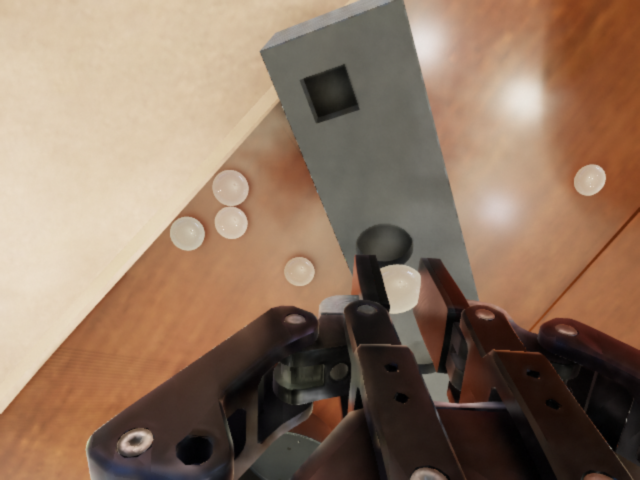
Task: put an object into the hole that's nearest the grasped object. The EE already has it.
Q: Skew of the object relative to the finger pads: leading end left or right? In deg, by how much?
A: 0°
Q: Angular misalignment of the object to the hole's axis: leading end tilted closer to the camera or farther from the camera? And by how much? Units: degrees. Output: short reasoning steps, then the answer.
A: If it were straight, the object would be seen about 38° from end-on
It's seen about 44° from end-on
Its tail end leans 44 - 38 = 6° farther from the camera, so its leading end points closer to the camera
So: Closer, 6°
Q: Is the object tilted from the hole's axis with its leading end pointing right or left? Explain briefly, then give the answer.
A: Leading end at [393, 280]
10 mm back along its center line: [397, 301]
If it were straight, that would be at [394, 299]
The difference has a component of 3.2 px right
At about 3.04 px/mm, that's 3.2 / 3.04 = 1.1 mm
Its tail end leans asin(1.1 / 10) = 6° that way, so its leading end points left
So: Left
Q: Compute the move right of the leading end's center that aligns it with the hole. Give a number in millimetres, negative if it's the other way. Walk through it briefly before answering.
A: Leading end at [393, 280], hole at [384, 247]
Gap along the axis ≈ 23.7 mm
Pushed straight in, it lands at [392, 242]
Its miss has a component of 8.3 px right
Scale that way ≈ 2.58 px/mm
Offset = 8.3 / 2.58 = 3.2 mm
So: -3.2
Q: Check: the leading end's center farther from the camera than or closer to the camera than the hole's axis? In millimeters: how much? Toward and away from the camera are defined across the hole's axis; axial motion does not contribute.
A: Closer, 2.3 mm
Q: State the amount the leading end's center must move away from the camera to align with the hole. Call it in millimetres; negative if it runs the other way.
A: 2.3
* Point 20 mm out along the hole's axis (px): [384, 279]
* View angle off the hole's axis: 35°
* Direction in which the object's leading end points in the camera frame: [-0.01, -0.62, 0.79]
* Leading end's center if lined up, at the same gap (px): [384, 286]
